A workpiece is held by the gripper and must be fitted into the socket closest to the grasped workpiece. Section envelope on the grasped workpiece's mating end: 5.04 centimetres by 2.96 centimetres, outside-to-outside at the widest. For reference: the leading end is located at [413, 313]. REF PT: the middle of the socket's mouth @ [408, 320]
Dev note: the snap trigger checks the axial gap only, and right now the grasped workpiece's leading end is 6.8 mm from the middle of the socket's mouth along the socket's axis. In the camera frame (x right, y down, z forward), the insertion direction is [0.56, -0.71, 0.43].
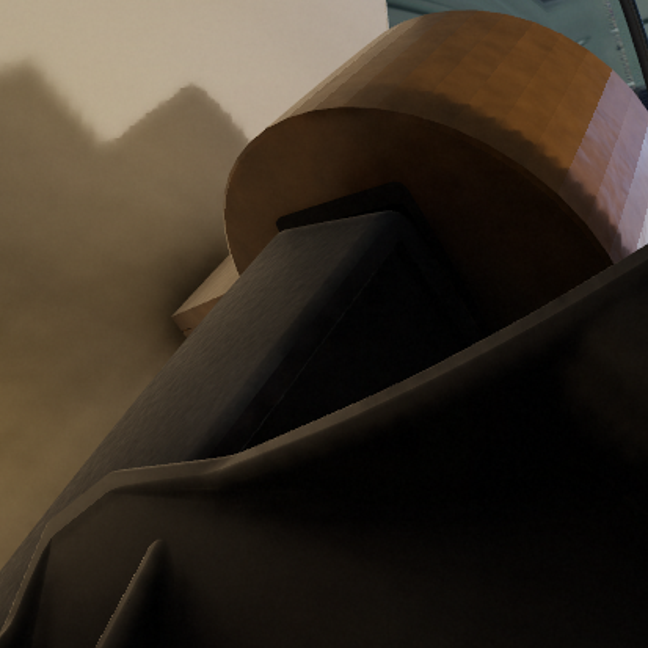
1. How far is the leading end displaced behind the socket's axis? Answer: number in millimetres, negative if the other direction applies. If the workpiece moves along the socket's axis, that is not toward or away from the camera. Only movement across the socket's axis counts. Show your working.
Leading end at [413, 313], socket at [408, 320]
Gap along the axis ≈ 6.8 mm
Pushed straight in, it lands at [428, 289]
Its miss has a component of 37.0 px toward the viewer
Scale that way ≈ 3.06 px/mm
Offset = 37.0 / 3.06 = 12.1 mm
Final answer: -12.1
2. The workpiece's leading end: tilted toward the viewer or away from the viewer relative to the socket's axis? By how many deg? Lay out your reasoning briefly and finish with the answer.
Leading end at [413, 313]
20 mm back along its center line: [355, 398]
If it were straight, that would be at [358, 394]
The difference has a component of 5.4 px away from the viewer
At about 2.7 px/mm, that's 5.4 / 2.7 = 2.0 mm
Its tail end leans asin(2.0 / 20) = 6° that way, so its leading end points toward the viewer
Final answer: toward, 6°
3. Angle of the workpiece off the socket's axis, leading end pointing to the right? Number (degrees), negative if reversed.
0
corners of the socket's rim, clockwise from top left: [288, 232], [402, 201], [521, 408], [410, 403]
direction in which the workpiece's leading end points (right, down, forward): [0.58, -0.74, 0.34]
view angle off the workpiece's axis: 59°
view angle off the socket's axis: 54°
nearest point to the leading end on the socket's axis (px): [393, 343]
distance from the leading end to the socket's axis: 12.1 mm
